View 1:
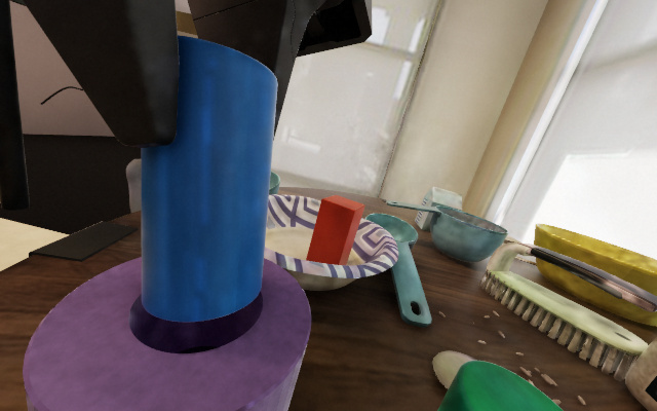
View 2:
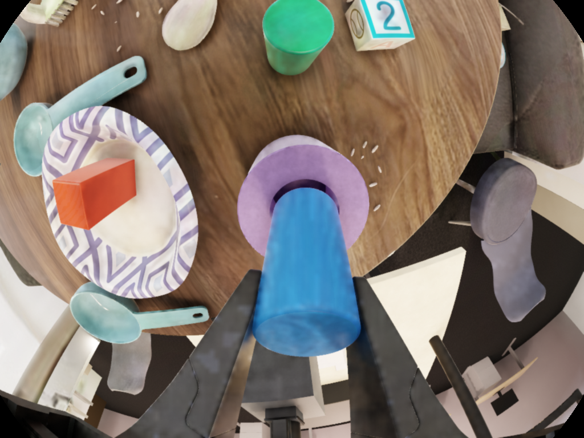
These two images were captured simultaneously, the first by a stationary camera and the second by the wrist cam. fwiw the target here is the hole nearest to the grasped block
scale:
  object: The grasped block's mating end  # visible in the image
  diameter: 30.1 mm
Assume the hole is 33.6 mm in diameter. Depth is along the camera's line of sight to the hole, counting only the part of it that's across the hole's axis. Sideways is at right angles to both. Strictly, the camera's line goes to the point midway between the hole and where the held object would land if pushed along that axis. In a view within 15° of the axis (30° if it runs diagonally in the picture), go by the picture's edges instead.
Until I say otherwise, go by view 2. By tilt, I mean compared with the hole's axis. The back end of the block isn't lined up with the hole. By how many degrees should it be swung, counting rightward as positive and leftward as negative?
+7°

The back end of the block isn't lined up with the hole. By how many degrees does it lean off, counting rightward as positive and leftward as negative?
-7°

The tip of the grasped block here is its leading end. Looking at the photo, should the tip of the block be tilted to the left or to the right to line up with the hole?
To the left.

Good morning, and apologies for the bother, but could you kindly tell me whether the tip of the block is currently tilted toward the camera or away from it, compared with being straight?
Toward

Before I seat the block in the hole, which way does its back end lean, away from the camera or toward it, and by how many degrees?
Away from the camera, by 8 degrees.

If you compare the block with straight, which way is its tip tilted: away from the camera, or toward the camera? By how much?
Toward the camera, 8 degrees
